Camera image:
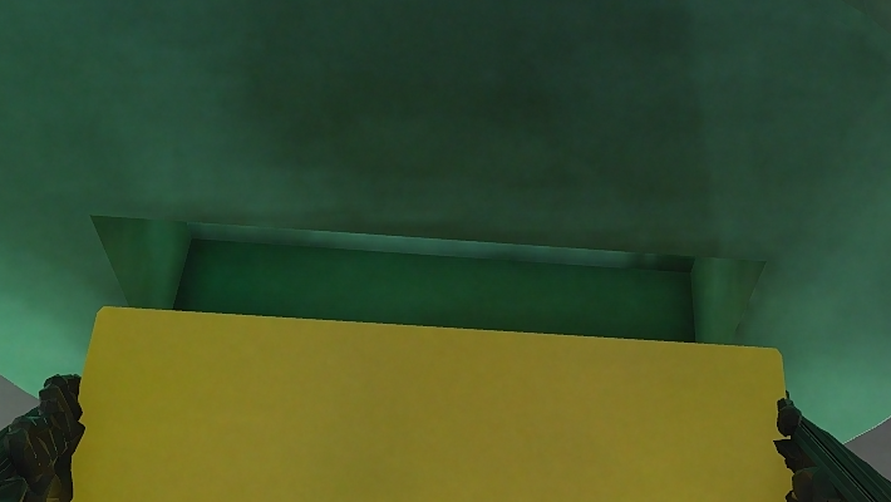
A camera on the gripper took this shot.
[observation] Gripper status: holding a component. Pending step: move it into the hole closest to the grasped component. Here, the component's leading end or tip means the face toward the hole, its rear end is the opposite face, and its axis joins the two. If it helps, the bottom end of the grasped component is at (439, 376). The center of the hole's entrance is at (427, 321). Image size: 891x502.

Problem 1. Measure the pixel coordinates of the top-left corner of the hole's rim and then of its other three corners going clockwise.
(89, 215), (766, 261), (700, 407), (156, 369)

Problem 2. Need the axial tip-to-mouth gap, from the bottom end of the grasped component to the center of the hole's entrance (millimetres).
5 mm

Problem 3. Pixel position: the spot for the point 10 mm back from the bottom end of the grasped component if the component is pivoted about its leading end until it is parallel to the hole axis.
(430, 477)

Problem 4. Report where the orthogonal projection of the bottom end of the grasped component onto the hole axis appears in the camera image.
(422, 370)

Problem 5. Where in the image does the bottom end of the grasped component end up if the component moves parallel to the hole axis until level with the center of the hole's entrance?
(443, 326)

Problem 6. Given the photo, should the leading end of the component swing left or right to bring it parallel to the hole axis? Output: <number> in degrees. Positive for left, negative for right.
-1.3

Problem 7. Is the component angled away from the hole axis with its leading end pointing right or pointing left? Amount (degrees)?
left, 1.3 deg

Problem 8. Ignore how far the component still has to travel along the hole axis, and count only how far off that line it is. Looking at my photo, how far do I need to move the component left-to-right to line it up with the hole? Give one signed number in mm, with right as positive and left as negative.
-2 mm

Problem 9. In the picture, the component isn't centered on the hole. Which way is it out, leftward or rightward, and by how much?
Rightward, 2 mm

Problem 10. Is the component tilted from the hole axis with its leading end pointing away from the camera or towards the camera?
towards

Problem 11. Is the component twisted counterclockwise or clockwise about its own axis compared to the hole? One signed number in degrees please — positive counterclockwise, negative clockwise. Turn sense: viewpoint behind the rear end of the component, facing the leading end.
-1.5

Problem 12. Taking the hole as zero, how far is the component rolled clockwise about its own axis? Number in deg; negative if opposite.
+1.5

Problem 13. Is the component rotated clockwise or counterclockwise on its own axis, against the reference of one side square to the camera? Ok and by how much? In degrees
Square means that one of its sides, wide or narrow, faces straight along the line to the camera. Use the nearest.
0.0 deg

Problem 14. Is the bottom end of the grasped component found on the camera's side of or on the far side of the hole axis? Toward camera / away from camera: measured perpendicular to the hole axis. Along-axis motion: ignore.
far side

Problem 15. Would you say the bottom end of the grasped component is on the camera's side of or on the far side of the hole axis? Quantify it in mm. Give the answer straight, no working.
far side, 1 mm
